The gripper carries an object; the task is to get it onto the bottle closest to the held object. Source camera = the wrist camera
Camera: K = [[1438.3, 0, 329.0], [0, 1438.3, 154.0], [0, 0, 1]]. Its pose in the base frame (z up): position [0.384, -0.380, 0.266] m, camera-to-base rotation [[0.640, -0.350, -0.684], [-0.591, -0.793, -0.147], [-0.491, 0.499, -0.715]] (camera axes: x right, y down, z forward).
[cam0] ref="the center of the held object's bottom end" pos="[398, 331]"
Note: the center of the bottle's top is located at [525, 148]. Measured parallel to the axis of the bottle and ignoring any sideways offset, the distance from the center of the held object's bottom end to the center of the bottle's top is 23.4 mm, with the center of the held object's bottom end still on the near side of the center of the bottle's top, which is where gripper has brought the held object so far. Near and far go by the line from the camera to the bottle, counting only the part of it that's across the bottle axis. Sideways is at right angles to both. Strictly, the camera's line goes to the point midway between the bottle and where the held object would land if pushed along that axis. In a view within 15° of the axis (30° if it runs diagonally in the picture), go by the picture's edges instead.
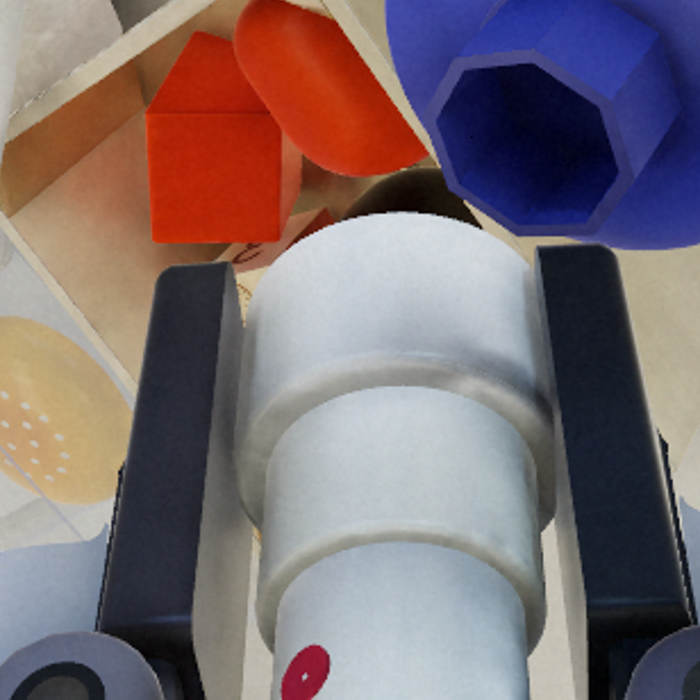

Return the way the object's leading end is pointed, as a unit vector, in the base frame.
[-0.34, 0.33, -0.88]
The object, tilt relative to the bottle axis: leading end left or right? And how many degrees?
left, 25°
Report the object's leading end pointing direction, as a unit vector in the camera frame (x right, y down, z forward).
[0.02, -0.58, 0.82]
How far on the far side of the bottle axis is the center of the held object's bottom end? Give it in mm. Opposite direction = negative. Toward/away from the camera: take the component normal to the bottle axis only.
7
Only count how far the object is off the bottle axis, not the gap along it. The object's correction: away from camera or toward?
Toward the camera.
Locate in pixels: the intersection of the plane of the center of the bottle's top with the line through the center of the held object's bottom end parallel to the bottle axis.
[504, 195]
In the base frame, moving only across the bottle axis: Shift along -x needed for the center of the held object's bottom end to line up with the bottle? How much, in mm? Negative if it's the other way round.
-6
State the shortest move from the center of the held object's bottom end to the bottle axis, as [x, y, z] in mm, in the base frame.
[5.6, 3.6, 0.0]
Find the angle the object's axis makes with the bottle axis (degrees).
28°
